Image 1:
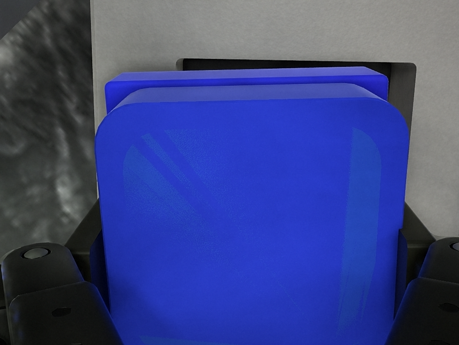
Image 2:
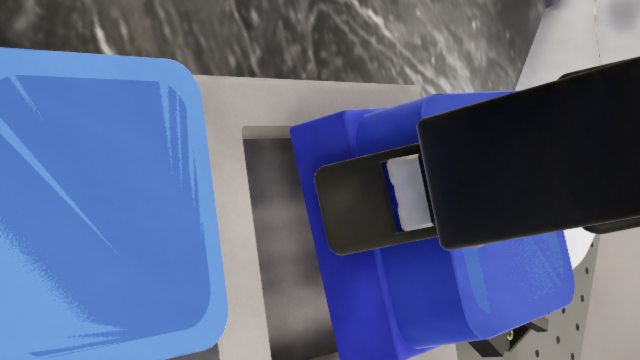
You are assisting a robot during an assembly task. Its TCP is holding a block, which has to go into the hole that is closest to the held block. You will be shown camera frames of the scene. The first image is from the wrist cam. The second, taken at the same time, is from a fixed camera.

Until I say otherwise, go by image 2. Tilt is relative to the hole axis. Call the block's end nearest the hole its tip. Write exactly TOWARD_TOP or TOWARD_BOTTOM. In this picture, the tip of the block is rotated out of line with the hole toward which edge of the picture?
TOWARD_BOTTOM

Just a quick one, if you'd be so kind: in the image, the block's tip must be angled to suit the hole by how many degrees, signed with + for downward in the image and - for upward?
-4°

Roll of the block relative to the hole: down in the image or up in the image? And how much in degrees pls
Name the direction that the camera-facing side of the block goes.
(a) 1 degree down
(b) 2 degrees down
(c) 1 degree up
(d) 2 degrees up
b
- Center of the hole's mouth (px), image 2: (335, 243)
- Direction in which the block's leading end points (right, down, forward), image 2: [-0.77, 0.21, 0.61]

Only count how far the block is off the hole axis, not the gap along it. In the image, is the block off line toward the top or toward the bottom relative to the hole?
Toward the top

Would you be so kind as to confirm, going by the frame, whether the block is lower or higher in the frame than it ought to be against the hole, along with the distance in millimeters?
Higher, 1.4 mm
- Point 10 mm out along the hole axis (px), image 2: (365, 240)
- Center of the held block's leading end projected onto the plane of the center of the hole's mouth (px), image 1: (244, 181)
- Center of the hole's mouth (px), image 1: (291, 178)
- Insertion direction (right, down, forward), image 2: [-0.79, 0.14, 0.60]
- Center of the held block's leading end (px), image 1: (245, 188)
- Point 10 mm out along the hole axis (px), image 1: (295, 187)

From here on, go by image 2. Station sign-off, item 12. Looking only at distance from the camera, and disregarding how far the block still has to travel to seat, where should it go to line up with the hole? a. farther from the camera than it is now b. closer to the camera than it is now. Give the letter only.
b

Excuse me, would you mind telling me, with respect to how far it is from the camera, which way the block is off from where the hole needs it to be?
Too far from the camera
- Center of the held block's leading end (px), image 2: (384, 232)

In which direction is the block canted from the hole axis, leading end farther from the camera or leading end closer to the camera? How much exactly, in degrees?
1 degree farther
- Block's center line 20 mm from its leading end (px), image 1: (248, 215)
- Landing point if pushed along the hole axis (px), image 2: (362, 235)
